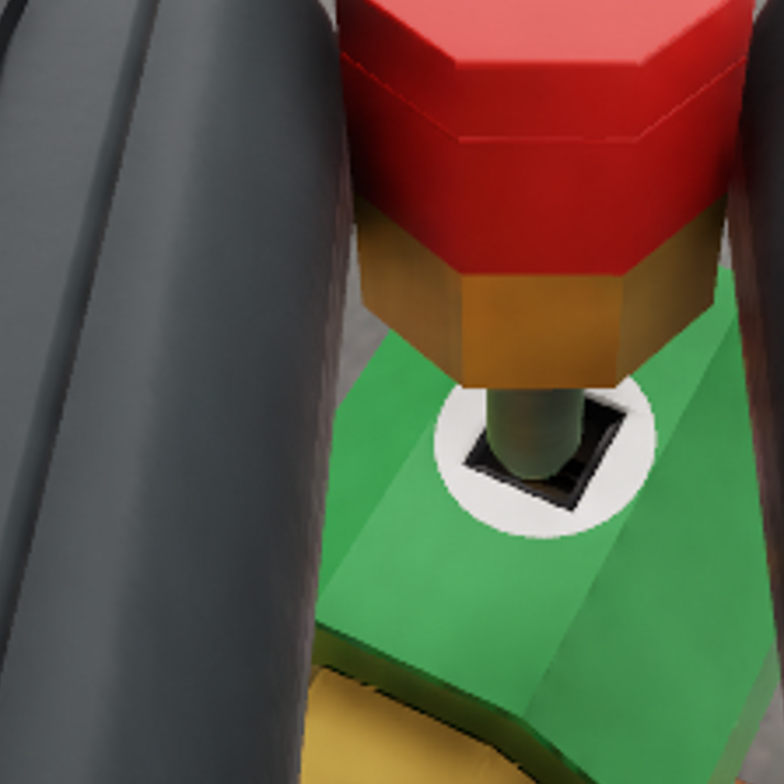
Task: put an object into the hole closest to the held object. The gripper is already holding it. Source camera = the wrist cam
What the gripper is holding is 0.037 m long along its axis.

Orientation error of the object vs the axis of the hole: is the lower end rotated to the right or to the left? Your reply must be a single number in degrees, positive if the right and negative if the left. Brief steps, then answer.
Lower end at (533, 453)
30 mm back along its center line: (542, 49)
If it were straight, that would be at (501, 86)
The difference has a component of 44.2 px to the right
At about 24.31 px/mm, that's 44.2 / 24.31 = 1.8 mm
Its tail end leans asin(1.8 / 30) = 3° that way, so its lower end points to the left
Final answer: -3

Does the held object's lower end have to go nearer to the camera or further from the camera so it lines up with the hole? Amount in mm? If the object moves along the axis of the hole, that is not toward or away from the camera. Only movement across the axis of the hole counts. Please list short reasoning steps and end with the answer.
Lower end at (533, 453), hole at (545, 437)
Gap along the axis ≈ 7.7 mm
Pushed straight in, it lands at (539, 520)
Its miss has a component of 82.7 px nearer to the camera
Scale that way ≈ 15.25 px/mm
Offset = 82.7 / 15.25 = 5.4 mm
Final answer: 5.4 mm further

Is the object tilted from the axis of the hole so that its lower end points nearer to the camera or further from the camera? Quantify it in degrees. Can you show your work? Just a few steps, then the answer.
Lower end at (533, 453)
30 mm back along its center line: (542, 49)
If it were straight, that would be at (501, 86)
The difference has a component of 35.5 px further from the camera
At about 18.14 px/mm, that's 35.5 / 18.14 = 2.0 mm
Its tail end leans asin(2.0 / 30) = 4° that way, so its lower end points nearer to the camera
Final answer: 4° nearer

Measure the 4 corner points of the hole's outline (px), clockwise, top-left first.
(523, 372), (621, 414), (570, 504), (468, 460)

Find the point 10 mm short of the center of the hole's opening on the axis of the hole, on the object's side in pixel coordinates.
(538, 344)

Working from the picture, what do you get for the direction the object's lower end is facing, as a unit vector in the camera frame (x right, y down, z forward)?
[-0.05, 0.67, 0.74]

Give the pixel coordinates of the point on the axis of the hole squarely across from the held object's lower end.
(540, 367)
